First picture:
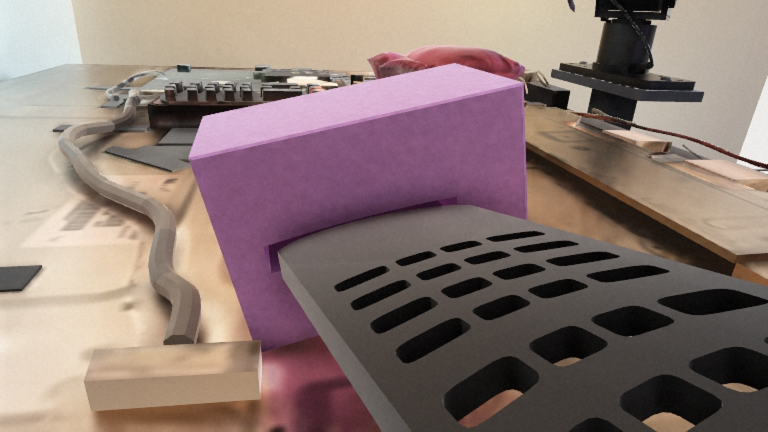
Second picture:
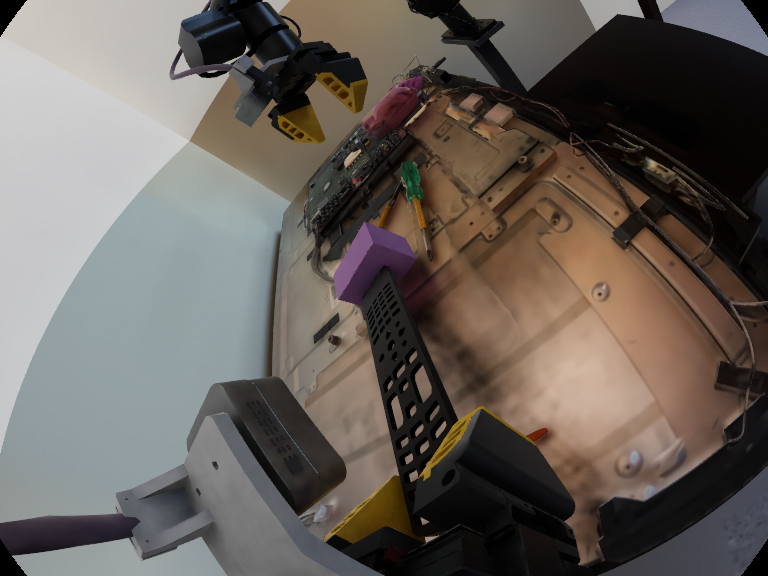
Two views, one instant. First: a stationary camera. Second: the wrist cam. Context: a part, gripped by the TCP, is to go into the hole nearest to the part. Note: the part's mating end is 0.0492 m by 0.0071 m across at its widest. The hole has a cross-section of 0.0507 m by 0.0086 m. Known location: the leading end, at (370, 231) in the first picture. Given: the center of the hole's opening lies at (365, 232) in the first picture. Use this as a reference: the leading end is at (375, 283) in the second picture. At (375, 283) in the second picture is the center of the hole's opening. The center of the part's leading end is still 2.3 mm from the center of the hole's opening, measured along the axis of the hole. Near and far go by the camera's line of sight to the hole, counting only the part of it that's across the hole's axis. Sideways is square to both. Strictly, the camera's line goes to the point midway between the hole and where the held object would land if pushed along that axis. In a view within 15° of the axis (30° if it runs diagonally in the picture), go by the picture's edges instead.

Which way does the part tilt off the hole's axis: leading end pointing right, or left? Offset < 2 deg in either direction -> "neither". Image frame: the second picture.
neither
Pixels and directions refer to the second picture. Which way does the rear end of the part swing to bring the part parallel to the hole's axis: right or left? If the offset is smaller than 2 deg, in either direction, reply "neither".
neither
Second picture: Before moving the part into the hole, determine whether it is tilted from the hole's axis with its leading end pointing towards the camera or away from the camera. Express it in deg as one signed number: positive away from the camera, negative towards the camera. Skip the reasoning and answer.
14
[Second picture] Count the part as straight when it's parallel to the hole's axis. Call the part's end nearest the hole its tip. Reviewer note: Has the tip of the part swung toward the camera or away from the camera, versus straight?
The tip has swung 14° away from the camera.
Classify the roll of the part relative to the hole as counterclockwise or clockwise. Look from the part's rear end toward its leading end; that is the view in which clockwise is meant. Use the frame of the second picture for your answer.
clockwise
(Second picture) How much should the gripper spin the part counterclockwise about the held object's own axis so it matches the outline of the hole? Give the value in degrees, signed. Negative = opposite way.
5
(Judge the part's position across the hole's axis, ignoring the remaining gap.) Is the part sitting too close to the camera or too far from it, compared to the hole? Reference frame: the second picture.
Too close
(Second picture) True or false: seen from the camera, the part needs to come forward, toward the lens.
False
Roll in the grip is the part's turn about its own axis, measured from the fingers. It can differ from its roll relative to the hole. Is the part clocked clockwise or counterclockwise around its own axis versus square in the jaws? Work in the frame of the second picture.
counterclockwise
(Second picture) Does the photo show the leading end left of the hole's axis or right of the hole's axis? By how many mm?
0.0 mm
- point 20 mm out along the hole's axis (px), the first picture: (386, 270)
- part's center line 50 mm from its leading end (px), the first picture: (484, 294)
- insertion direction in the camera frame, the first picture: [-0.26, -0.39, 0.89]
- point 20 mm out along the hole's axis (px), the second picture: (379, 295)
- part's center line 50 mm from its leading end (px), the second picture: (382, 306)
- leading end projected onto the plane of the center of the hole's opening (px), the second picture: (374, 282)
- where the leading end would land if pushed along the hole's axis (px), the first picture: (368, 227)
